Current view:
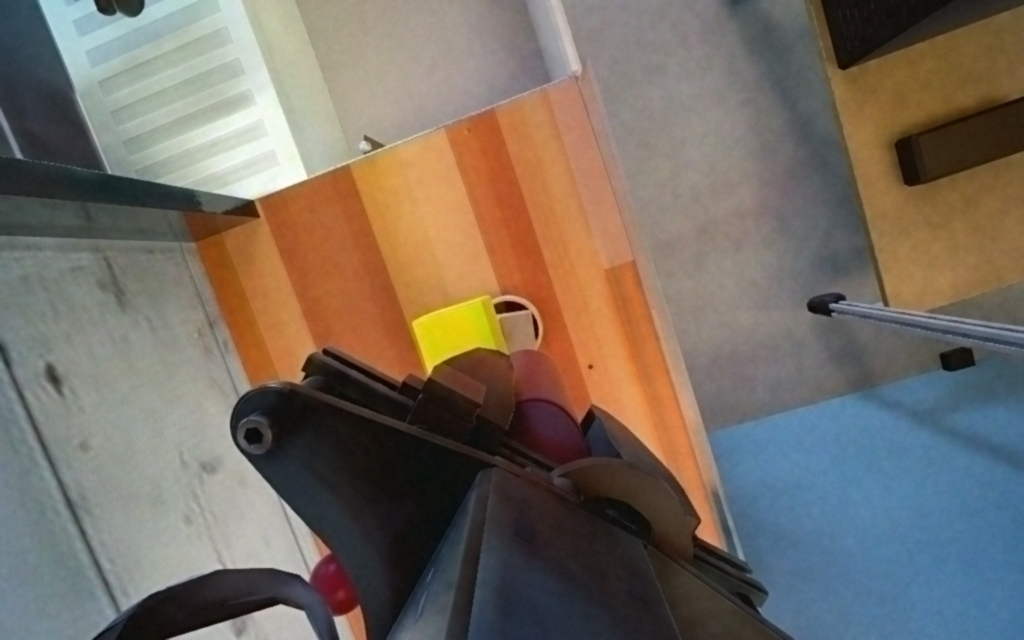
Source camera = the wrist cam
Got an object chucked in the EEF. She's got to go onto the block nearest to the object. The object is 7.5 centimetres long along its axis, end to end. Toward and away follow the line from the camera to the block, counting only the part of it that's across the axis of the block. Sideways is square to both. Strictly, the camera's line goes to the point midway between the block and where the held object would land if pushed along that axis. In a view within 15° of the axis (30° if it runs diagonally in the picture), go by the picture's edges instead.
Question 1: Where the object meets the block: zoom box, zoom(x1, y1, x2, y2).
zoom(290, 200, 710, 620)
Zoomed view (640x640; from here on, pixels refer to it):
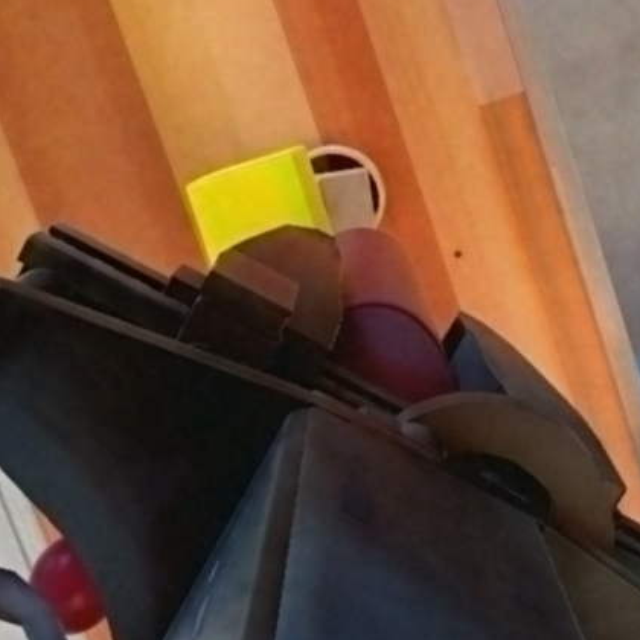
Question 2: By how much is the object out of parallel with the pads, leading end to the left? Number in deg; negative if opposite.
0
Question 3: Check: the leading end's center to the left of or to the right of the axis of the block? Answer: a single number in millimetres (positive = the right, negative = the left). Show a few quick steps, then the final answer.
Leading end at [361, 280], block at [273, 281]
Gap along the axis ≈ 2.9 mm
Pushed straight on, it lands at [362, 277]
Its miss has a component of 80.9 px to the right
Scale that way ≈ 3.97 px/mm
Offset = 80.9 / 3.97 = 20.4 mm
Answer: 20.4
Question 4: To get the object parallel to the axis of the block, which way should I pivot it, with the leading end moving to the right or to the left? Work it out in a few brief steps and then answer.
Leading end at [361, 280]
50 mm back along its center line: [365, 355]
If it were straight, that would be at [349, 354]
The difference has a component of 15.4 px to the right
At about 5.64 px/mm, that's 15.4 / 5.64 = 2.7 mm
Its tail end leans asin(2.7 / 50) = 3° that way, so its leading end points to the left
Answer: Right
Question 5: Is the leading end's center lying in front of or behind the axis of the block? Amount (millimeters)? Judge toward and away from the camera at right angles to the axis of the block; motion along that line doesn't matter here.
9.6 mm in front
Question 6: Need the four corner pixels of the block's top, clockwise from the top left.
[182, 185], [291, 151], [362, 375], [256, 404]
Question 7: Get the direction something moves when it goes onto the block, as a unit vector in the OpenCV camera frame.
[0.08, -0.13, 0.99]
